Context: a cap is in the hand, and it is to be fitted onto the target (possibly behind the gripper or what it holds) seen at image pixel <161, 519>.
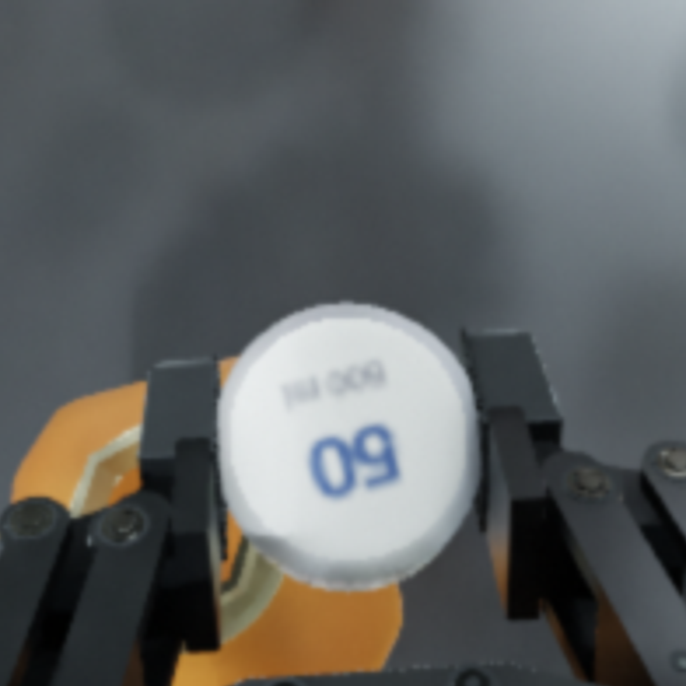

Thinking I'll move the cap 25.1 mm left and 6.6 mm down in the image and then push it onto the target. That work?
Yes. It's already straight, so go ahead.

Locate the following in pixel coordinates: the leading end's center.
[346, 459]

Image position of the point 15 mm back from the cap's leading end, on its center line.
[347, 441]

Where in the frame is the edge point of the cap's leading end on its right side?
[471, 458]

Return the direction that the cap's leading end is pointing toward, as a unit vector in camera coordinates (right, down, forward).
[0.04, 0.39, 0.92]

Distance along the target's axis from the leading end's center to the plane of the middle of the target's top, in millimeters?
Can't tell exactly from nearly end-on: about 0 to 20 mm. A look from the side would settle it.

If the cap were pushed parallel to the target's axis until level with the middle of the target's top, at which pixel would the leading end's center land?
[347, 468]

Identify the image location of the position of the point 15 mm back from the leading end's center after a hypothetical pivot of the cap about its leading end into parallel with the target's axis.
[346, 443]
